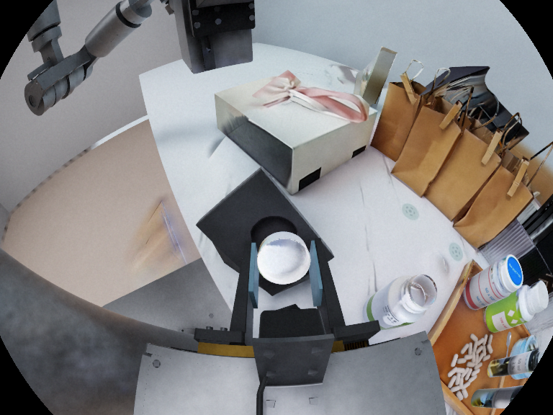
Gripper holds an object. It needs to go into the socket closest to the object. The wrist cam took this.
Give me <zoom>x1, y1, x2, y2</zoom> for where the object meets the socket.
<zoom>210, 180, 330, 300</zoom>
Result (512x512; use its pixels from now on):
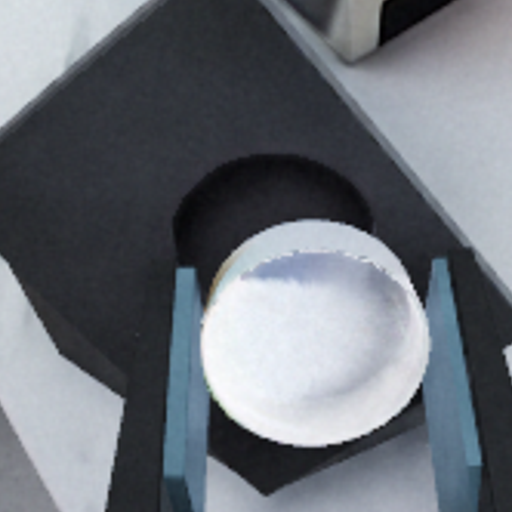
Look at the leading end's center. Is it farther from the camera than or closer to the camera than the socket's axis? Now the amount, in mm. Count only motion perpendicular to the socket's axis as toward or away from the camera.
6.2 mm farther
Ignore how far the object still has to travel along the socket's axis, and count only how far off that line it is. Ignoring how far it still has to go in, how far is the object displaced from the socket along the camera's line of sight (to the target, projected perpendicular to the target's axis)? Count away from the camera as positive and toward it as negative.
+6.2 mm
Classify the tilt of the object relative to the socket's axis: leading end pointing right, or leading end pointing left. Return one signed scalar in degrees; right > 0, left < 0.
0
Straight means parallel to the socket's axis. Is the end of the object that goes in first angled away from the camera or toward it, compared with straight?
away
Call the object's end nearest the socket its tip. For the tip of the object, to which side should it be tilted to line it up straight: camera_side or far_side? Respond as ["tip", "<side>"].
["tip", "camera_side"]
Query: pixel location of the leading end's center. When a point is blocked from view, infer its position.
(311, 315)
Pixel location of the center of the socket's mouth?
(273, 249)
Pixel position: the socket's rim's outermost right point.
(377, 242)
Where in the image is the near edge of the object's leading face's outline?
(306, 219)
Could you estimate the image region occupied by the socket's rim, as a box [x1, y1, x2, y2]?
[169, 153, 376, 334]
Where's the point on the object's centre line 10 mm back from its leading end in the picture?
(313, 342)
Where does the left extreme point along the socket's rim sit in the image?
(169, 254)
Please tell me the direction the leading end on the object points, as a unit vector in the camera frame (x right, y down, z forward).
[-0.01, -0.27, 0.96]
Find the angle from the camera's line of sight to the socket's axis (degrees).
29
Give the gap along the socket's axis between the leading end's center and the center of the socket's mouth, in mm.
14.6
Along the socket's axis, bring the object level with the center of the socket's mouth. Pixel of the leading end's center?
(307, 274)
